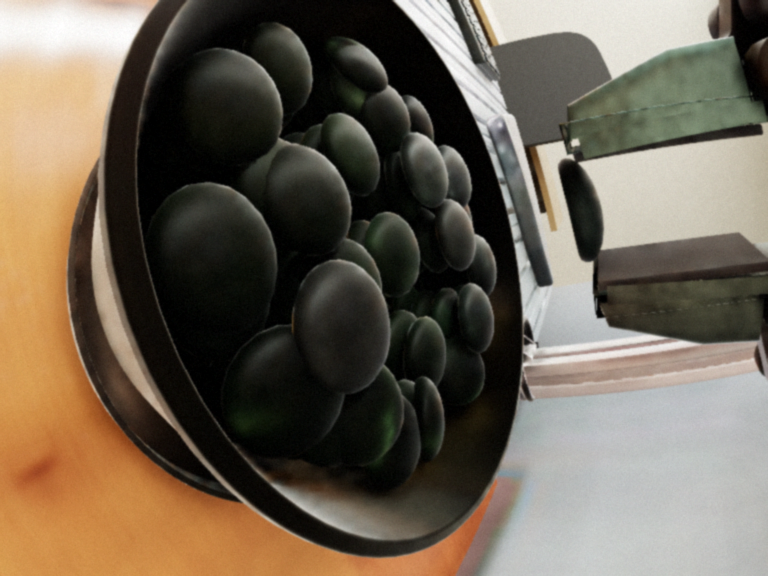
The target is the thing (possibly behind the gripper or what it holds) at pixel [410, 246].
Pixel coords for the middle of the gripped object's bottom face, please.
(569, 211)
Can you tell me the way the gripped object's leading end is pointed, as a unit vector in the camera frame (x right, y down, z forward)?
[-0.83, 0.17, 0.54]
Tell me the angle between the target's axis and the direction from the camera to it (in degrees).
63
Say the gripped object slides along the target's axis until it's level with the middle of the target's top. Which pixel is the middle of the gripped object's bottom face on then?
(407, 248)
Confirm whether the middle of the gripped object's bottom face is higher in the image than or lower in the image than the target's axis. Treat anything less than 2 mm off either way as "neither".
neither
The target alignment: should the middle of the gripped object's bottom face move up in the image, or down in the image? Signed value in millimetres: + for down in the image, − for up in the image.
-0.3
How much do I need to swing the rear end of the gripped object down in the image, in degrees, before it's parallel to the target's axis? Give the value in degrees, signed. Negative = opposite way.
1
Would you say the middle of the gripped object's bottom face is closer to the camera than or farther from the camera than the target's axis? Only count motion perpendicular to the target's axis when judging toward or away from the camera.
Closer
